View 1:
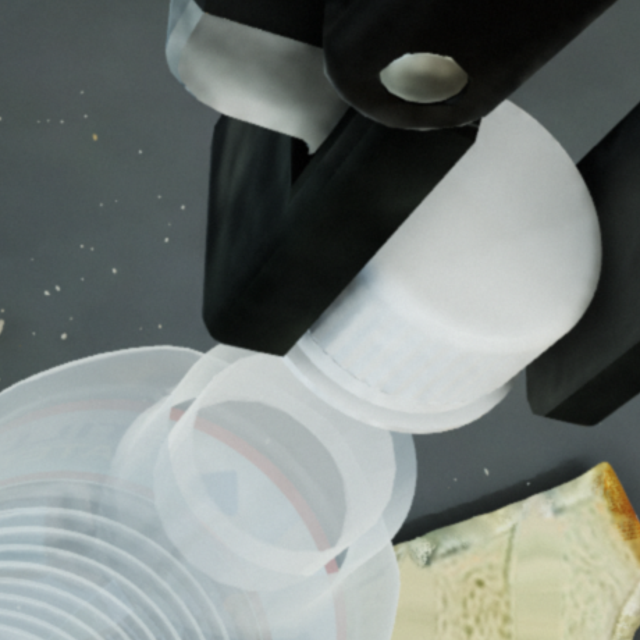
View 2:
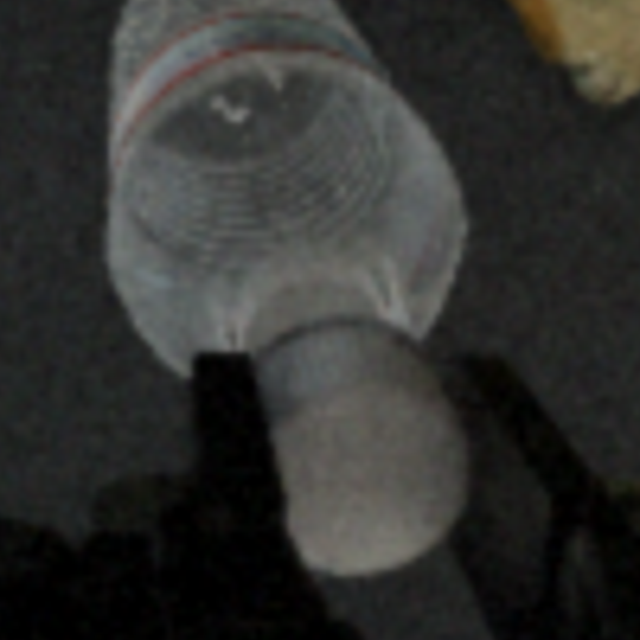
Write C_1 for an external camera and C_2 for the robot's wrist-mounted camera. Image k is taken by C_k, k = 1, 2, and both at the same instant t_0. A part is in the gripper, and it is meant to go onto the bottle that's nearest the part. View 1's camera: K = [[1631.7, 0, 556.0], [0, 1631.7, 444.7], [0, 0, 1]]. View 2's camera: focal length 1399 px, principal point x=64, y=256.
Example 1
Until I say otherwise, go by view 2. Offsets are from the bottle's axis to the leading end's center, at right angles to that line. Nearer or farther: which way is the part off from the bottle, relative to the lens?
Nearer

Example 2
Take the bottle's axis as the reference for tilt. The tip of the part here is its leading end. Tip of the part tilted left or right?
Left

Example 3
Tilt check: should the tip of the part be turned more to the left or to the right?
right
